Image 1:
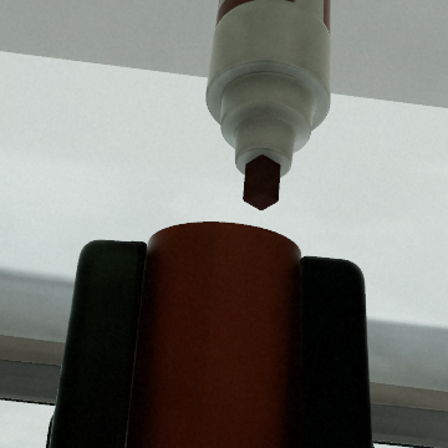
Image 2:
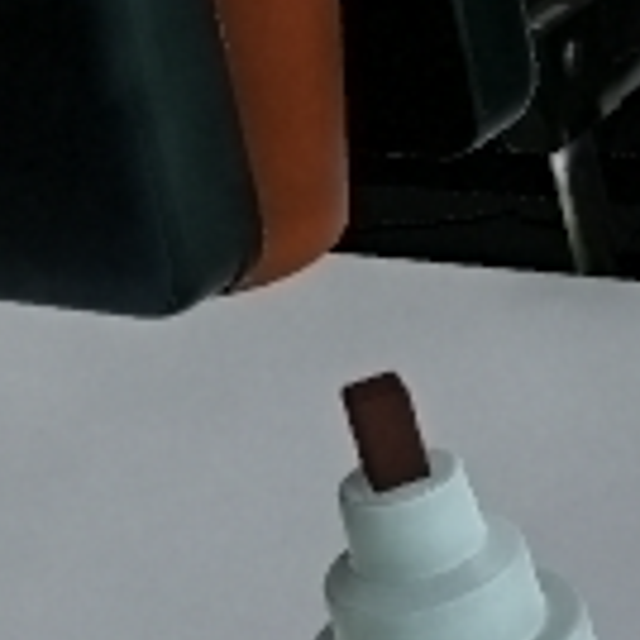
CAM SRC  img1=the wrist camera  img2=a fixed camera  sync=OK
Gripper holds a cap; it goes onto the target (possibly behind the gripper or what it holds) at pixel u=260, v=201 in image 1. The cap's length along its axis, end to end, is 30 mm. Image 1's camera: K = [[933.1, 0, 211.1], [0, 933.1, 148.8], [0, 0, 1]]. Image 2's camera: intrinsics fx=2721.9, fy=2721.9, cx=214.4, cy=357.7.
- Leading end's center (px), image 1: (224, 248)
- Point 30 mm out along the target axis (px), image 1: (244, 422)
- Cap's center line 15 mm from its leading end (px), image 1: (215, 376)
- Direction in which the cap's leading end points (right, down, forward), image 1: [0.07, -0.90, 0.43]
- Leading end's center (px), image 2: (193, 230)
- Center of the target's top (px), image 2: (372, 386)
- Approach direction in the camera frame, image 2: [0.27, 0.89, 0.36]
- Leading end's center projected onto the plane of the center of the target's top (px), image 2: (248, 409)
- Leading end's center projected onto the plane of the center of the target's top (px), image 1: (232, 168)

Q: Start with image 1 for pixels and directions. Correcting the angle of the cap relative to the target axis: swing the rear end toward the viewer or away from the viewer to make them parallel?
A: Toward

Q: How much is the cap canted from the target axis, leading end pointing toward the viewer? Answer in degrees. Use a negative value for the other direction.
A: 13

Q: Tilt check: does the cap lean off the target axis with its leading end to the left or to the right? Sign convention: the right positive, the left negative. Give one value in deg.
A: -1

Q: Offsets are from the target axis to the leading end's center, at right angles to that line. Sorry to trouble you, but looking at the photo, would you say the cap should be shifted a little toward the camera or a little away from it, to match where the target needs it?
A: away

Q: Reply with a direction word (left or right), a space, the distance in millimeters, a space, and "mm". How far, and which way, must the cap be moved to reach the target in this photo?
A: right 4.0 mm

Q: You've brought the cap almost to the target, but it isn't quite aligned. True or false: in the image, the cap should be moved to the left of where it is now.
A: False

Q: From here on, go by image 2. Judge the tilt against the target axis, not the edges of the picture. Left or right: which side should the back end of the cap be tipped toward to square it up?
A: Left
